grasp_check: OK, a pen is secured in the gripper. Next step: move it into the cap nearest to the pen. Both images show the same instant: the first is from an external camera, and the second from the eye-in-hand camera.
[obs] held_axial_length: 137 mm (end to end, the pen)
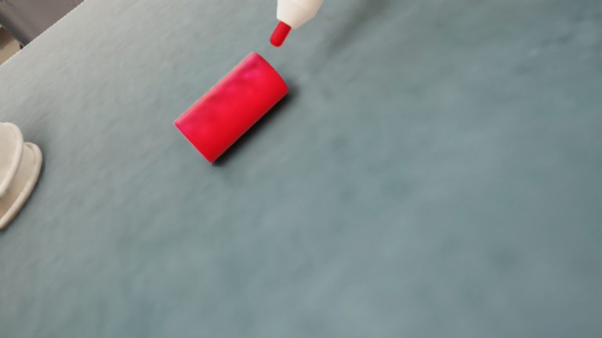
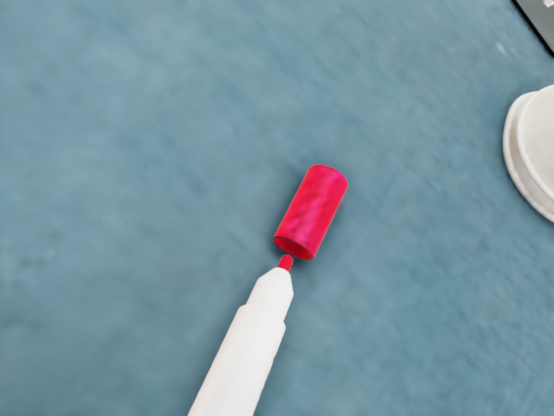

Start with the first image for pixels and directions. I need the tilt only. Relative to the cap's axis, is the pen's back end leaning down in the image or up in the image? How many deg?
up, 18°
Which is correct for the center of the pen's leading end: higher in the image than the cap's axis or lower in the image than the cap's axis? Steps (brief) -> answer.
Leading end at (273, 45), cap at (270, 71)
Gap along the axis ≈ 5.0 mm
Pushed straight in, it lands at (260, 57)
Its miss has a component of 17.4 px up in the image
Scale that way ≈ 3.51 px/mm
Offset = 17.4 / 3.51 = 5.0 mm
Final answer: higher
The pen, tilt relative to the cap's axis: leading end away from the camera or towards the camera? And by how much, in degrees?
away, 11°
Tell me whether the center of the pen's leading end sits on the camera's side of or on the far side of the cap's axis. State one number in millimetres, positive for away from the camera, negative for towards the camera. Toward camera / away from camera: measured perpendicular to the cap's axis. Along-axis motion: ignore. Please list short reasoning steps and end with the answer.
The first image: leading end at (273, 45), cap at (270, 71)
The second image: leading end at (288, 256), cap at (293, 248)
Let g be the gap along the axis, d the offset away from the first image's camera, and s the offset downward in the first image
s ≈ -5.0 mm
In the first image it looks 5.6 mm out along the axis: 0.99 g - 0.16 d = 5.6
In the second image it looks -0.2 mm across the axis (right is positive): 0.79 d - 0.61 s = -0.2
Solving: g = 5.0 mm, d = -4.1 mm
Final answer: -4.1
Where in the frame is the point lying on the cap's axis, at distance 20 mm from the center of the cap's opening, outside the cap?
(320, 26)
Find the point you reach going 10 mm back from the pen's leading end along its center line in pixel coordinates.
(291, 14)
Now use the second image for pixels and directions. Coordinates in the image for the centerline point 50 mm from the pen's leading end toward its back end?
(222, 410)
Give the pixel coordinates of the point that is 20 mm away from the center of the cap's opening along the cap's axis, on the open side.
(266, 301)
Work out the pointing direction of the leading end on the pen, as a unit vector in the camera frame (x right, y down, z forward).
[0.34, -0.67, 0.66]
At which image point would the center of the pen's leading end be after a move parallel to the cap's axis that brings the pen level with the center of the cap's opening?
(295, 243)
